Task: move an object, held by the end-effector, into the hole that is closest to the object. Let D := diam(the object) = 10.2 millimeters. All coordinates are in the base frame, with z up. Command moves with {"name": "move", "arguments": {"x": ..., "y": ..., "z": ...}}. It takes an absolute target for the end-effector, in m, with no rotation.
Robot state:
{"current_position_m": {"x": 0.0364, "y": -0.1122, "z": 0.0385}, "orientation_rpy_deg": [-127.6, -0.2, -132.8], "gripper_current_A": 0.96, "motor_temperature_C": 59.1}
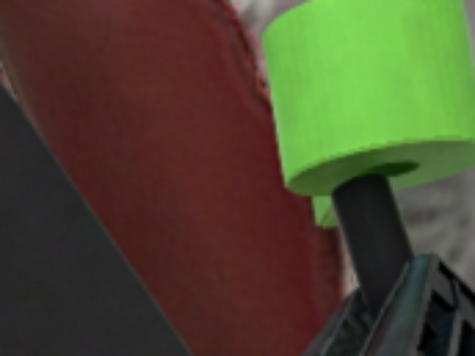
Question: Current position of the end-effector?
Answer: {"x": 0.0364, "y": -0.1122, "z": 0.0385}
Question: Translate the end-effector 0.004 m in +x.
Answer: {"name": "move", "arguments": {"x": 0.0404, "y": -0.1122, "z": 0.0385}}
